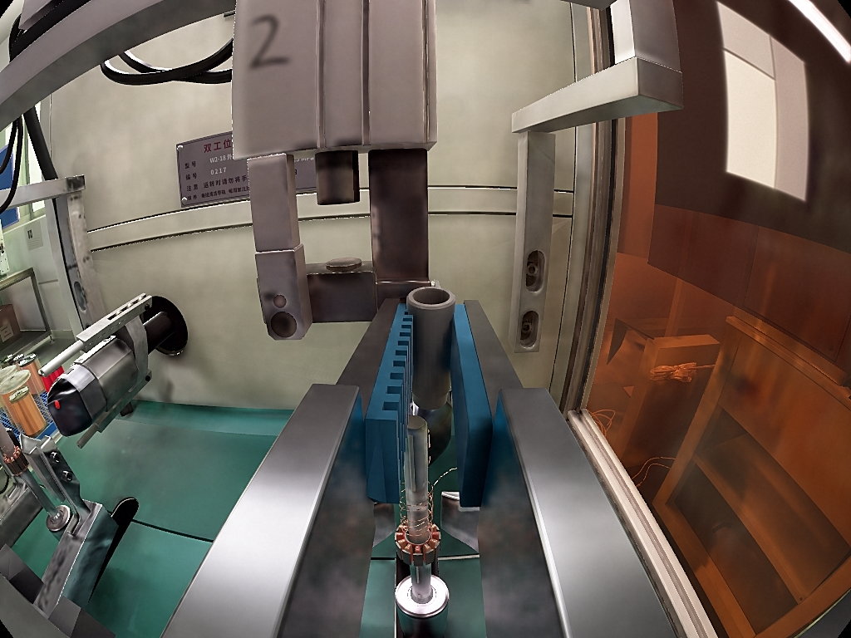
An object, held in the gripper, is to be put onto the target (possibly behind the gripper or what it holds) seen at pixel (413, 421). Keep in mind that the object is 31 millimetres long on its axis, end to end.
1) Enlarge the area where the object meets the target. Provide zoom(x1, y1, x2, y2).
zoom(320, 270, 530, 480)
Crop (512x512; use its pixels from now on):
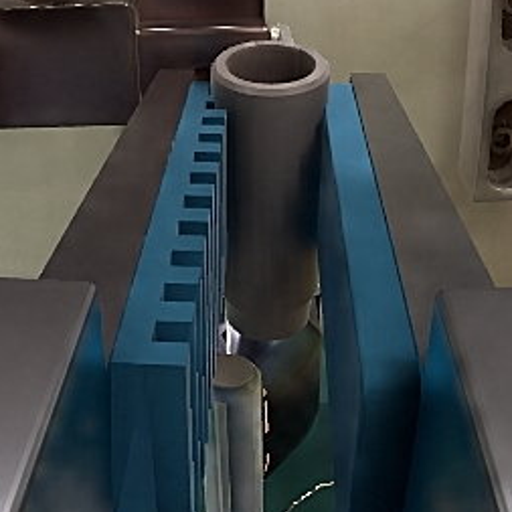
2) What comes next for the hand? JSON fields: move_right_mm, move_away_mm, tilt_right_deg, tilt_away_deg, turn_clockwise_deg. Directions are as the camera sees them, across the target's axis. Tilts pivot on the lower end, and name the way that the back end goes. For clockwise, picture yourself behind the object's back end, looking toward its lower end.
{"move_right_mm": -4.5, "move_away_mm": -1.5, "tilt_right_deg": -1, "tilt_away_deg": 6, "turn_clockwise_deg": 0}
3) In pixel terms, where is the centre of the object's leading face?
[267, 312]
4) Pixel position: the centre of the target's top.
[228, 369]
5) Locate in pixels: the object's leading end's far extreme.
[266, 285]
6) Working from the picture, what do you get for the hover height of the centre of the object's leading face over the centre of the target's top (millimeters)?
6.9 mm
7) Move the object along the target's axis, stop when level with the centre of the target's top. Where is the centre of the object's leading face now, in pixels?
[268, 360]
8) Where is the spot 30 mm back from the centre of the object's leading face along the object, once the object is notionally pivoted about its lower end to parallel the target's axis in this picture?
[265, 54]
